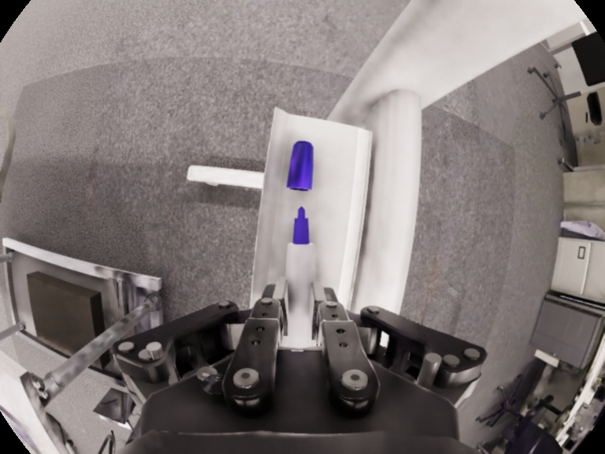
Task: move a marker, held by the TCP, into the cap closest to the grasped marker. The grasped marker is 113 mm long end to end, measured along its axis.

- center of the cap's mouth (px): [299, 189]
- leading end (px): [301, 206]
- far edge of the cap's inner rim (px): [299, 190]
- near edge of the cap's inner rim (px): [299, 188]
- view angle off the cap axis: 83.8°
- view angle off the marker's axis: 88.0°
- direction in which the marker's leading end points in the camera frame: [0.01, -1.00, -0.05]
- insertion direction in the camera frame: [0.10, -0.99, -0.04]
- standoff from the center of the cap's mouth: 9.7 mm
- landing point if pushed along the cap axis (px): [303, 189]
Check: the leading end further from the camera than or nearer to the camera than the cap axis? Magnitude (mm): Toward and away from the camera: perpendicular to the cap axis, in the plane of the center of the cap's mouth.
Hard to tell from this view: somewhere between 16.0 mm nearer and 7.0 mm further. A closer look or another angle would help.
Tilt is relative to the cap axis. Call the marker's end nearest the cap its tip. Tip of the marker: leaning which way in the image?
Left
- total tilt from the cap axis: 4.8°
